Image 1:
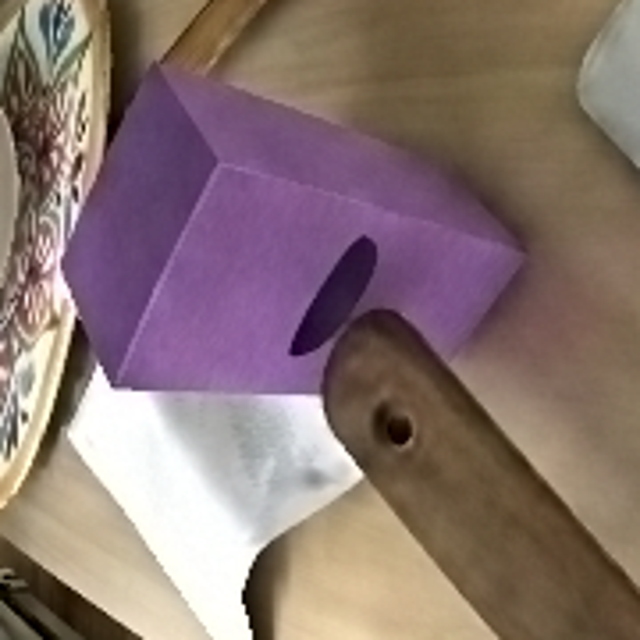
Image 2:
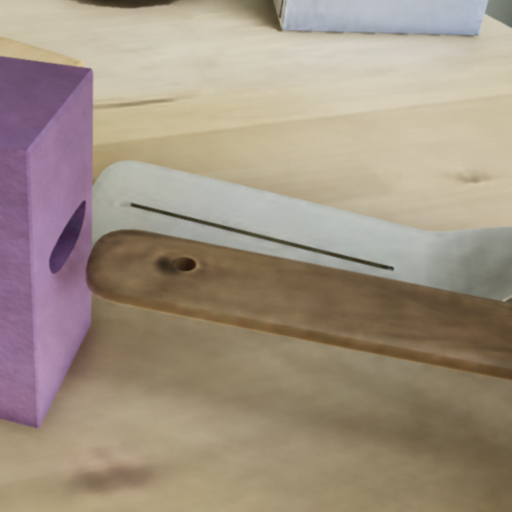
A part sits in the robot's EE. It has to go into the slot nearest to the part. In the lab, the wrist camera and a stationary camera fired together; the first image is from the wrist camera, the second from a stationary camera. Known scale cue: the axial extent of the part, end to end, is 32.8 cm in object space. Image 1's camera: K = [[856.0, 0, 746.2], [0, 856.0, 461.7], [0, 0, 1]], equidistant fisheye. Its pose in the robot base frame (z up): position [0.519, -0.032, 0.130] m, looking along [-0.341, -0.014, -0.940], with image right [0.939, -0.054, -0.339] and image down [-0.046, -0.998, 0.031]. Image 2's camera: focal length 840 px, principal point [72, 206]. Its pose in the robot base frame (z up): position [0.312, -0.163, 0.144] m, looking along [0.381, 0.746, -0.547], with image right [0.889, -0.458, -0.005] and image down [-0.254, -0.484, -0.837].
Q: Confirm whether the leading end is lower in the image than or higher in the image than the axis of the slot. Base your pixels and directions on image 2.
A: Lower
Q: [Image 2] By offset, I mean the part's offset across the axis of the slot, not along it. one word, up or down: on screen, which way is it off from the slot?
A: down
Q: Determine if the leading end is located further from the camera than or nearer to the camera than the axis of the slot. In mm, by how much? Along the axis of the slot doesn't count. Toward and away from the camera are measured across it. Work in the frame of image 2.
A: Nearer, 2.6 mm
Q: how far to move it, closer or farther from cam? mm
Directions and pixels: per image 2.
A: farther, 2.6 mm
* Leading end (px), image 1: [352, 345]
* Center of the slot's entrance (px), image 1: [337, 299]
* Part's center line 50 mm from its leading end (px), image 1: [502, 530]
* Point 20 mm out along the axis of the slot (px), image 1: [387, 364]
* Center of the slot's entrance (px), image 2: [68, 239]
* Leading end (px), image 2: [92, 262]
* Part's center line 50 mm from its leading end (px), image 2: [285, 300]
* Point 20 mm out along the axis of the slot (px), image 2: [140, 253]
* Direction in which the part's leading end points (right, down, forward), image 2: [-0.95, -0.17, 0.27]
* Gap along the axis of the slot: 8.3 mm
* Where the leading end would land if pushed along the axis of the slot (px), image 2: [62, 255]
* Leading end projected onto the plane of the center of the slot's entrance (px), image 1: [332, 319]
